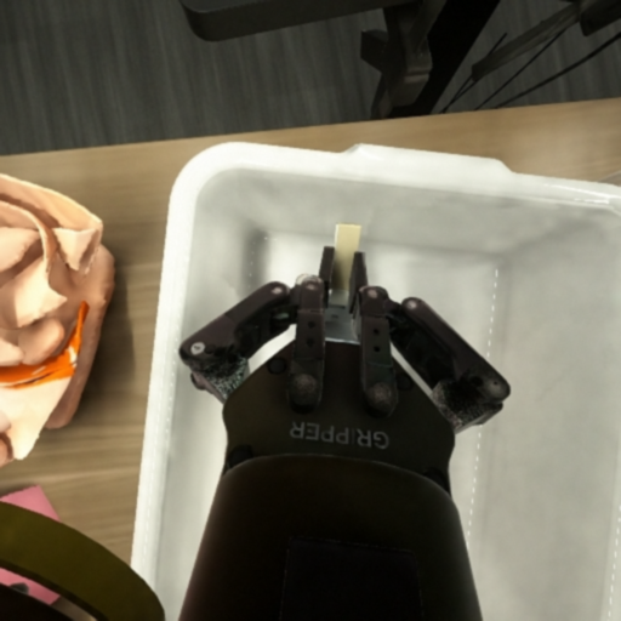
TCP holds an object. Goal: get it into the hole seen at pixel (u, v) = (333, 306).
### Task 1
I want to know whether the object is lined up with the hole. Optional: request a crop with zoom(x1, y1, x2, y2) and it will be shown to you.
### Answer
zoom(270, 220, 400, 350)
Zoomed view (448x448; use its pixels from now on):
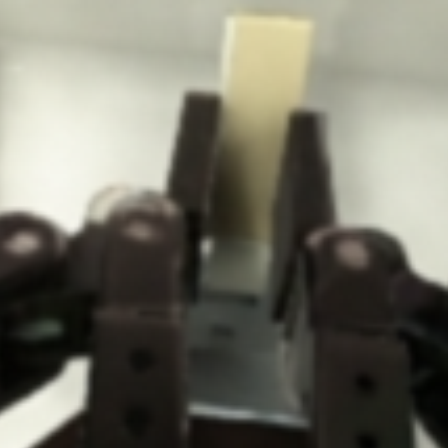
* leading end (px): (235, 289)
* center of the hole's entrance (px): (218, 296)
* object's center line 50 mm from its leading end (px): (265, 47)
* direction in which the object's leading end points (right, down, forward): [-0.05, 0.86, 0.51]
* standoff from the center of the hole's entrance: 4.5 mm
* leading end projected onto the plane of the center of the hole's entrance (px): (232, 308)
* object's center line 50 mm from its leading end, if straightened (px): (274, 46)
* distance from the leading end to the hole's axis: 5.2 mm
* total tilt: 2 degrees
